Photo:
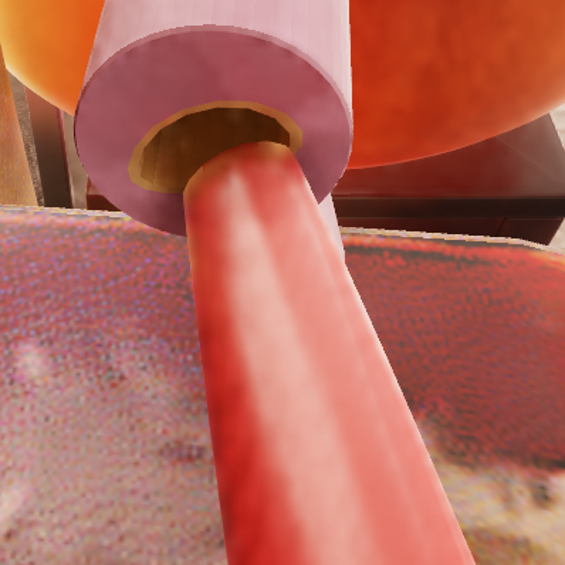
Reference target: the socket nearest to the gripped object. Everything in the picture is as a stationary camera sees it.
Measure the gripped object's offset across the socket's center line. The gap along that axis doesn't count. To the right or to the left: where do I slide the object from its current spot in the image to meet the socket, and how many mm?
To the left, 3 mm
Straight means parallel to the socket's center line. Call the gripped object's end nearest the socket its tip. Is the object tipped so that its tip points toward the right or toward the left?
Its tip points toward the left.
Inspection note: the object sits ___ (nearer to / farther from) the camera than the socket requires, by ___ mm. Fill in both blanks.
Farther from, 1 mm
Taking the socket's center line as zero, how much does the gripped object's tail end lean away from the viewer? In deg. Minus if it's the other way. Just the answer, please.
-16
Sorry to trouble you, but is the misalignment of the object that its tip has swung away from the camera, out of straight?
Yes
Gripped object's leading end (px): x=235, y=169
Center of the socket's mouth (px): x=208, y=149
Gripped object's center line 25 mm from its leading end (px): x=267, y=293
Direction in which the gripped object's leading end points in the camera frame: [0.00, -0.63, 0.78]
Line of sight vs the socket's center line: 42 deg
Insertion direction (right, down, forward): [0.15, -0.81, 0.57]
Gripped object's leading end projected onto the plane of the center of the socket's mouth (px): x=236, y=158
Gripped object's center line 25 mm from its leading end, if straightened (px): x=220, y=338
